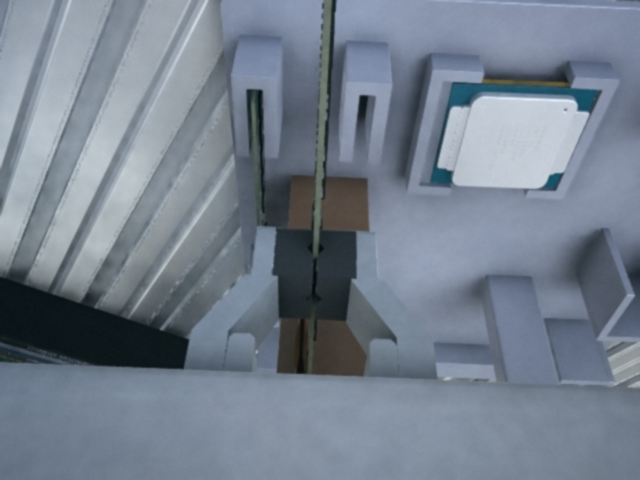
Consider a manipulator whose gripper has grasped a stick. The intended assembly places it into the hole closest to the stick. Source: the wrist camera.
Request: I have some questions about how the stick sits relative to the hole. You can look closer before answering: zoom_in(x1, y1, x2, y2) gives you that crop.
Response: zoom_in(110, 70, 470, 430)
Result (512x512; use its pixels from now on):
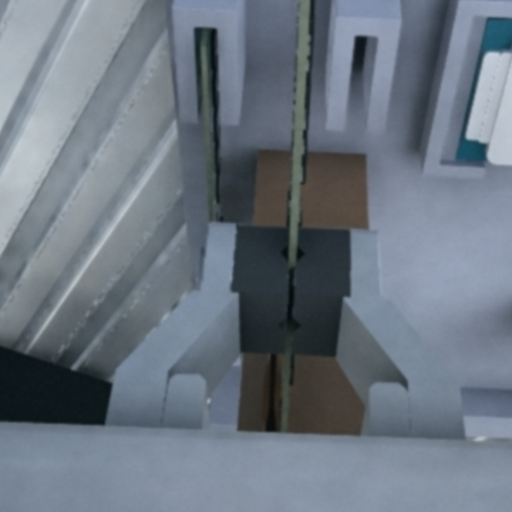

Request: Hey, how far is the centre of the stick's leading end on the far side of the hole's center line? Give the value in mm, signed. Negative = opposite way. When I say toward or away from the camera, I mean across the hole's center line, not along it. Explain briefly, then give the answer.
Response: Leading end at [285, 391], hole at [271, 396]
Gap along the axis ≈ 2.3 mm
Pushed straight in, it lands at [284, 396]
Its miss has a component of 0.8 px farther from the camera
Scale that way ≈ 3.7 px/mm
Offset = 0.8 / 3.7 = 0.2 mm
So: +0.2

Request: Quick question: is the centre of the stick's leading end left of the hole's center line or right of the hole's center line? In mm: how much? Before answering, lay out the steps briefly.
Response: Leading end at [285, 391], hole at [271, 396]
Gap along the axis ≈ 2.3 mm
Pushed straight in, it lands at [284, 396]
Its miss has a component of 13.4 px right
Scale that way ≈ 4.26 px/mm
Offset = 13.4 / 4.26 = 3.1 mm
So: right, 3.1 mm

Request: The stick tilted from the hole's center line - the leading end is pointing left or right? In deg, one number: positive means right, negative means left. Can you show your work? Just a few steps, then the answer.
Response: Leading end at [285, 391]
50 mm back along its center line: [292, 245]
If it were straight, that would be at [292, 251]
The difference has a component of 0.8 px left
At about 5.24 px/mm, that's 0.8 / 5.24 = 0.2 mm
Its tail end leans asin(0.2 / 50) = 0° that way
So: 0

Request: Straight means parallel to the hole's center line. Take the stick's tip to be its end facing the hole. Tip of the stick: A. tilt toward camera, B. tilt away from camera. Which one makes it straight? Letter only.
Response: B

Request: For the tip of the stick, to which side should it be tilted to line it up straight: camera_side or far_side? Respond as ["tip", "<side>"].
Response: ["tip", "far_side"]

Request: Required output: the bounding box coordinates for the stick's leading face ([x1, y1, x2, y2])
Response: [280, 338, 289, 449]

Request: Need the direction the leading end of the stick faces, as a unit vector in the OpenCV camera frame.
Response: [-0.04, 0.68, 0.73]
